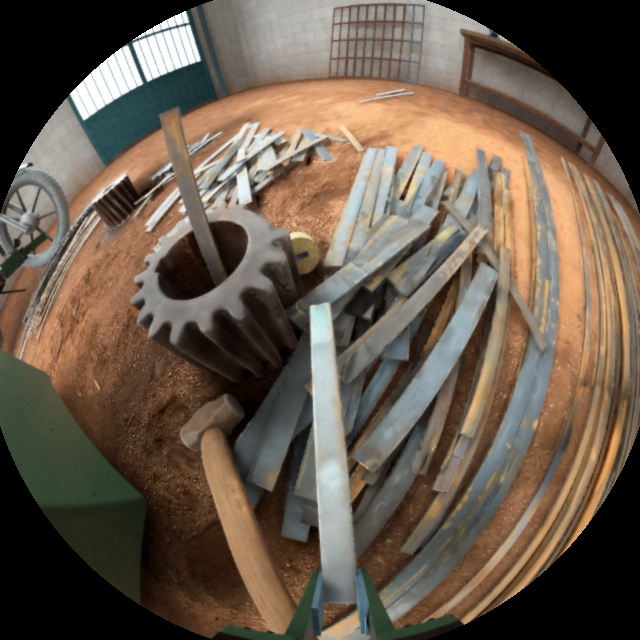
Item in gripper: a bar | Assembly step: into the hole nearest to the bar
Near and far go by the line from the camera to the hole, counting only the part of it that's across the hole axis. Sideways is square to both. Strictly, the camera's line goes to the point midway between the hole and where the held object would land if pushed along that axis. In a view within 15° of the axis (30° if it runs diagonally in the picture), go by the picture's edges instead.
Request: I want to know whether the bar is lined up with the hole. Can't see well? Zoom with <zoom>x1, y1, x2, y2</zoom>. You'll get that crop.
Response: <zoom>240, 240, 410, 410</zoom>
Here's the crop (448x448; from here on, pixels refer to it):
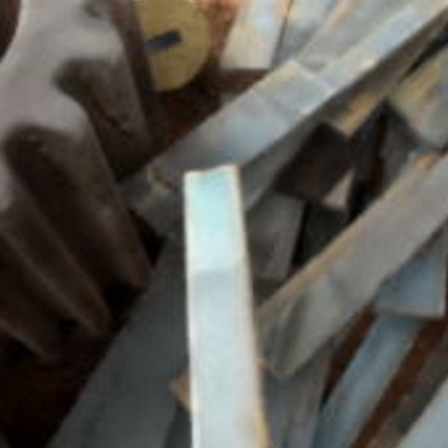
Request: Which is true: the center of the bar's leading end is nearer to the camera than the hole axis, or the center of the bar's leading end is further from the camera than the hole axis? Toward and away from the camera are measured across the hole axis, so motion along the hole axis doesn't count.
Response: Further
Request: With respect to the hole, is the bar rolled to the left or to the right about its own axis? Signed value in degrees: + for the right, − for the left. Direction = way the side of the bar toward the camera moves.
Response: 5
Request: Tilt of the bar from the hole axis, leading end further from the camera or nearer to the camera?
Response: Nearer
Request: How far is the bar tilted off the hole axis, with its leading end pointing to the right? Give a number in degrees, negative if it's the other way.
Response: 13
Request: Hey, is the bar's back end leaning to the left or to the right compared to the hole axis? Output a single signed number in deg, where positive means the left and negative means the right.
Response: 13
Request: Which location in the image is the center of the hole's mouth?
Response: (159, 43)
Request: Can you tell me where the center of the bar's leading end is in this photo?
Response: (211, 173)
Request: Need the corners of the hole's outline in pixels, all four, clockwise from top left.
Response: (136, 45), (176, 28), (181, 41), (142, 58)
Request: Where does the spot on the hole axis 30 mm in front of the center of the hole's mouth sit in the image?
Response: (168, 62)
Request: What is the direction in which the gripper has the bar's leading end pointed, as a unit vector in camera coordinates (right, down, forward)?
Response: [-0.05, -0.74, 0.67]
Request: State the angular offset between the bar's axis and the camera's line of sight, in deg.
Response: 44
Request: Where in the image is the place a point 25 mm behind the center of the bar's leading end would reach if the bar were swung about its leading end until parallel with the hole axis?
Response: (228, 212)
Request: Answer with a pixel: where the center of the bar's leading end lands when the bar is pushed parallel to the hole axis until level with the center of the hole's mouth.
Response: (159, 53)
